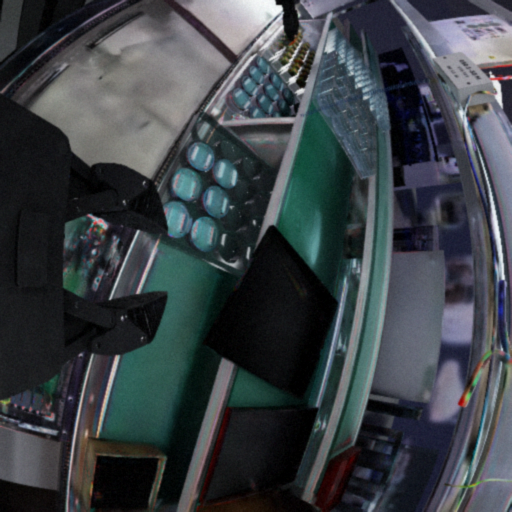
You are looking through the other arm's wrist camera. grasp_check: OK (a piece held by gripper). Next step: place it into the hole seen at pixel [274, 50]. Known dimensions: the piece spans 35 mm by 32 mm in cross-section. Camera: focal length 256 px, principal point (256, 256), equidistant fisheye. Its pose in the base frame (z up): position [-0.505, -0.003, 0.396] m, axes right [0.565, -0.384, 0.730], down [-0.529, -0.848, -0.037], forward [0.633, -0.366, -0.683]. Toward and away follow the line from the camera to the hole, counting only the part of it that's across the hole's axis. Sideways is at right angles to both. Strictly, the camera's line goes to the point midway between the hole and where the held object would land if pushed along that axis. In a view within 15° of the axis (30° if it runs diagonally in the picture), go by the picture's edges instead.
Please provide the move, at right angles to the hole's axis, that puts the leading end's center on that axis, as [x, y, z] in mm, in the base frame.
[-17.8, -4.0, 0.0]

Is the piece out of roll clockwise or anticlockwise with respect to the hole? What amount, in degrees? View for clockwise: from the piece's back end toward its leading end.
Can't tell exactly from this view: somewhere between 44 deg clockwise and 1 deg anticlockwise. A closer look or another angle would help.

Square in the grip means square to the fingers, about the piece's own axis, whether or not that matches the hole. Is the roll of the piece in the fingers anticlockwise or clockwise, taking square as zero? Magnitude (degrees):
Hard to tell from this view: probably between 39 deg clockwise and 6 deg anticlockwise. A closer look or another angle would help.

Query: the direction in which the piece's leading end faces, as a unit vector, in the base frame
[0.14, -0.21, -0.97]

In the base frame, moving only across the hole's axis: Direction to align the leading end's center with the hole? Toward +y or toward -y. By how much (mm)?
Hard to tell from this view: probably between 10.0 mm -y and 5.0 mm +y. I'd look again from closer, or from another side.

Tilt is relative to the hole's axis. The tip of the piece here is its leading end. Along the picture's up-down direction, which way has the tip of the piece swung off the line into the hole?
Downward

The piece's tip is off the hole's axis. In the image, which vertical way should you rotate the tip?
Up

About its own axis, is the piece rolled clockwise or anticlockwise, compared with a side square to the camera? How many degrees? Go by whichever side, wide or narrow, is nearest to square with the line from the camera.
Hard to tell from this view: probably between 33 deg clockwise and 12 deg anticlockwise. I'd look again from closer, or from another side.

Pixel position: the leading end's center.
(284, 46)

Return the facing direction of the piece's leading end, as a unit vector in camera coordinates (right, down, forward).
[-0.55, 0.14, 0.82]

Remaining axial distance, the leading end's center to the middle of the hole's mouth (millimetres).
Hard to tell from this far: probably 0 to 76 mm. A closer look would settle it.

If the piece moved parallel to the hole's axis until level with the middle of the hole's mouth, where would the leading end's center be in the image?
(276, 50)
